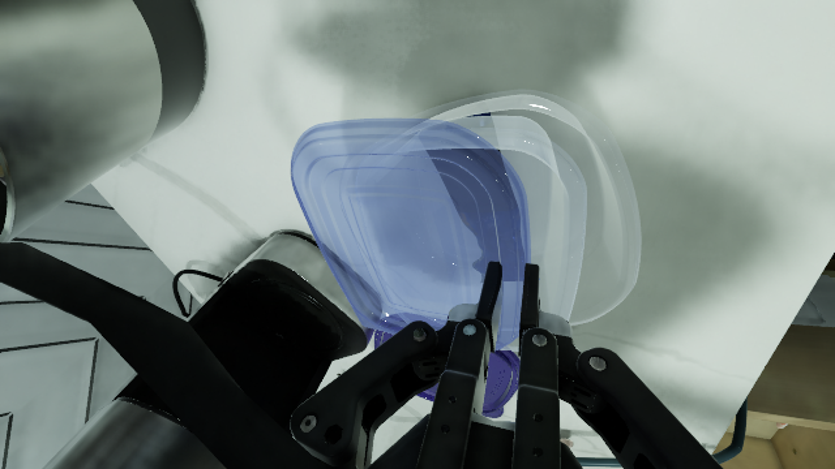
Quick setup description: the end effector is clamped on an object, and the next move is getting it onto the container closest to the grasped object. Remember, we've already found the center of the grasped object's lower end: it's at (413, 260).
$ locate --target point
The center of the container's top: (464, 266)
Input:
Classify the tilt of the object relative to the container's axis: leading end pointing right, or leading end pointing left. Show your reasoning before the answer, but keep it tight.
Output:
Leading end at (413, 260)
10 mm back along its center line: (407, 273)
If it were straight, that would be at (408, 273)
The difference has a component of 0.5 px left
At about 1.88 px/mm, that's 0.5 / 1.88 = 0.3 mm
Its back end leans asin(0.3 / 10) = 2° that way, so its leading end points right
Answer: right
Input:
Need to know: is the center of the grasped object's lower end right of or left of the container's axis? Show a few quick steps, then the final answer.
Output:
Leading end at (413, 260), container at (464, 266)
Gap along the axis ≈ 8.0 mm
Pushed straight on, it lands at (418, 250)
Its miss has a component of 49.5 px left
Scale that way ≈ 1.78 px/mm
Offset = 49.5 / 1.78 = 27.8 mm
Answer: left
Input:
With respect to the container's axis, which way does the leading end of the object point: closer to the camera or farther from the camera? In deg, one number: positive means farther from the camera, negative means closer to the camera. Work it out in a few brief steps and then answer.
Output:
If it were straight, the object would be seen about 48° from end-on
It's seen about 53° from end-on
Its back end leans 53 - 48 = 5° farther from the camera, so its leading end points closer to the camera
Answer: -5
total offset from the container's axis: 27.8 mm
